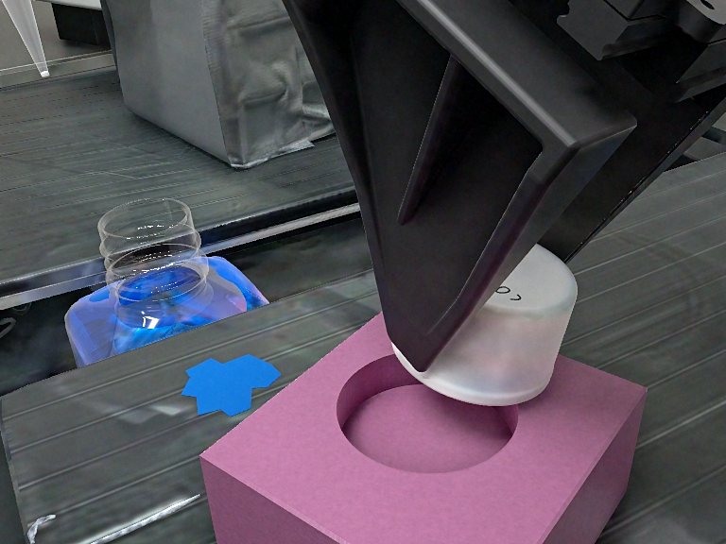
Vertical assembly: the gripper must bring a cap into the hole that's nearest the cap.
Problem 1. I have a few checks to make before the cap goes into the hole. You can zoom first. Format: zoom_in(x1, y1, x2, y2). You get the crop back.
zoom_in(290, 154, 680, 544)
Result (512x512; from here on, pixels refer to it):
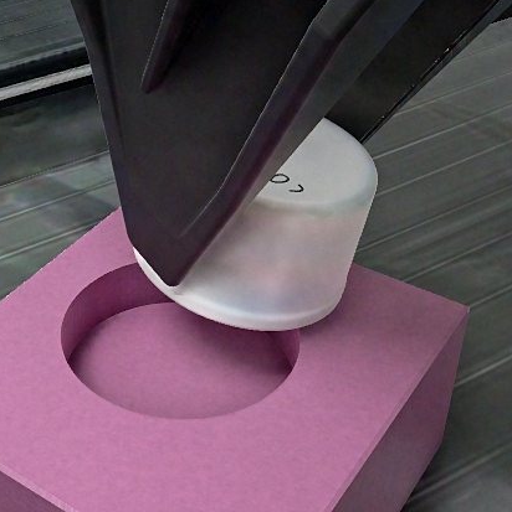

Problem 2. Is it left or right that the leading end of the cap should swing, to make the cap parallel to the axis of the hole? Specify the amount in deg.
right, 11 degrees

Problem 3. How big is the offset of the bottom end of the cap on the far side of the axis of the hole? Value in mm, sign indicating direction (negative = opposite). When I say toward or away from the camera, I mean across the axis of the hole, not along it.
15.8

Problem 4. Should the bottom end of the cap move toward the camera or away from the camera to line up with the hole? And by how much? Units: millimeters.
toward, 15.8 mm
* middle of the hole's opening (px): (179, 330)
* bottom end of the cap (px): (237, 258)
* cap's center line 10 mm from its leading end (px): (250, 216)
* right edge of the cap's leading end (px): (342, 279)
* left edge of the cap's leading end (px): (132, 236)
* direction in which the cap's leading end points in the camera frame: [-0.17, 0.83, 0.53]
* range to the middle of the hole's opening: 18.5 cm
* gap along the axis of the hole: 4.8 mm
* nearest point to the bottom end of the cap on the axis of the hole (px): (179, 310)
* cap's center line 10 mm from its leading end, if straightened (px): (239, 215)
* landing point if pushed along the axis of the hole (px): (236, 277)
